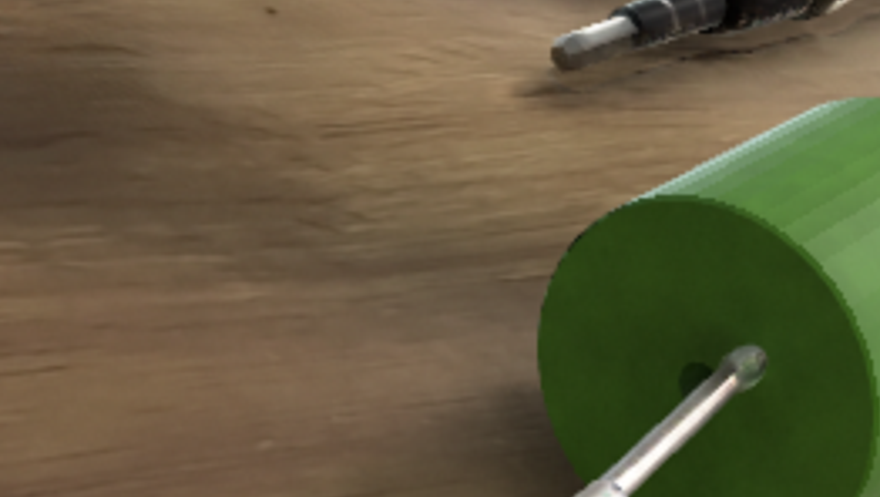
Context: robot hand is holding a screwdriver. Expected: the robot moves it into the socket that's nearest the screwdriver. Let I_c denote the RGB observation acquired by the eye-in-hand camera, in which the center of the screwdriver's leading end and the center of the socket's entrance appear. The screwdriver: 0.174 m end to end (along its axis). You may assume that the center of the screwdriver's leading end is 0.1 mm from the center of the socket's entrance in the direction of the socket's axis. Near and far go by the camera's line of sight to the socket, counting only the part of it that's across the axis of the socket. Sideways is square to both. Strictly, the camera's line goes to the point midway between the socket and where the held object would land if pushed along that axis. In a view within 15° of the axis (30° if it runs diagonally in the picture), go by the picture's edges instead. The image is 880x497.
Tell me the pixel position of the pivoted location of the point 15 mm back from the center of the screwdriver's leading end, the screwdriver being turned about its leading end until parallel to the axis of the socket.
(682, 405)
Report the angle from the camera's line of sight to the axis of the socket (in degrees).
35 deg
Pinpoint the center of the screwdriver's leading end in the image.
(754, 358)
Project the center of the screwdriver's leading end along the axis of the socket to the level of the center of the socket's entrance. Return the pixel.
(754, 358)
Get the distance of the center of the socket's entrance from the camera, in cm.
27.7 cm
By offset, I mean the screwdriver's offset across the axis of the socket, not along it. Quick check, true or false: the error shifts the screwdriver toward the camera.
True
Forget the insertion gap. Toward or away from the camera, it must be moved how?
Away from the camera
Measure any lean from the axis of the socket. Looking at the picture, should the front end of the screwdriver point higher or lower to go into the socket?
lower
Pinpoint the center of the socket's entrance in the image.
(699, 385)
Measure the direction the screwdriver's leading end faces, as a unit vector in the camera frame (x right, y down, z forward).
[0.46, -0.28, 0.84]
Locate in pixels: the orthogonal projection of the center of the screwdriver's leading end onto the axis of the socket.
(698, 385)
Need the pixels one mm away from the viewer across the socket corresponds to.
7.8
